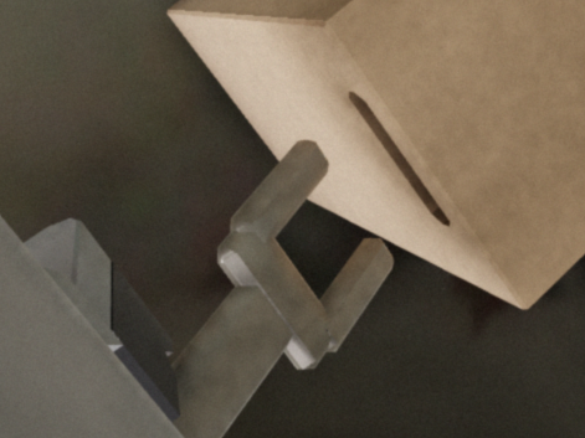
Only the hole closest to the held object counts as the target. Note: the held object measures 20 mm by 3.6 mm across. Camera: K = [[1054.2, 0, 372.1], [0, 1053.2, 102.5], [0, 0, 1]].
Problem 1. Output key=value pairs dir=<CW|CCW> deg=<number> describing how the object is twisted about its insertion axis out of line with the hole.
dir=CW deg=1.7
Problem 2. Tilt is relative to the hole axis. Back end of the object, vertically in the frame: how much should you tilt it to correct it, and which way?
9.2°, up
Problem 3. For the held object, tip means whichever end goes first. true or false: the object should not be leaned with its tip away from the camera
true
